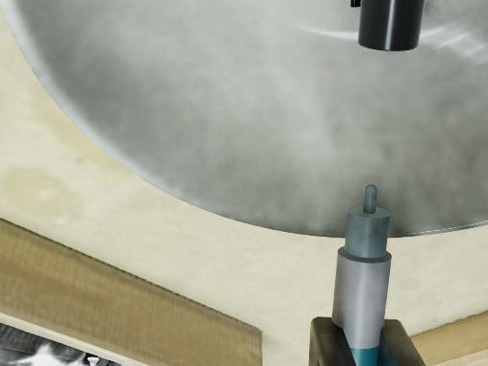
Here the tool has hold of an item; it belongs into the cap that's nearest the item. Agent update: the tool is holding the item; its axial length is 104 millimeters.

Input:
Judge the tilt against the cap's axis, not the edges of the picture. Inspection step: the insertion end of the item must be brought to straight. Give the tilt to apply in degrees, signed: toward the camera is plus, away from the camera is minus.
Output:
10°

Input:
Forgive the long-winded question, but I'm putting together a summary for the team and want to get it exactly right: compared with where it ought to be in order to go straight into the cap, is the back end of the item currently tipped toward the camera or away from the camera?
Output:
Toward

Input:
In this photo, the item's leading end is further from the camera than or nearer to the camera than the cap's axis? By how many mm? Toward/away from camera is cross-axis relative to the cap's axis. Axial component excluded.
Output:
3.0 mm nearer

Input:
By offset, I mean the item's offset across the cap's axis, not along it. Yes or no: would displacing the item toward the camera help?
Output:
No

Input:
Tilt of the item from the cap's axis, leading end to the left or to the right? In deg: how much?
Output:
1 degree left
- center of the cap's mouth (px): [387, 44]
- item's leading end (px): [371, 183]
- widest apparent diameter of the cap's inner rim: 53 px
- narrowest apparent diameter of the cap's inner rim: 11 px
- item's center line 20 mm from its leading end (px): [363, 267]
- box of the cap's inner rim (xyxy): [361, 39, 414, 50]
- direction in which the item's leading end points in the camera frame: [0.03, -0.96, -0.29]
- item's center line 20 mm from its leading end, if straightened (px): [362, 260]
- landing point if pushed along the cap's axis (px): [388, 47]
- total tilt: 10 degrees
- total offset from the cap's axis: 3.0 mm
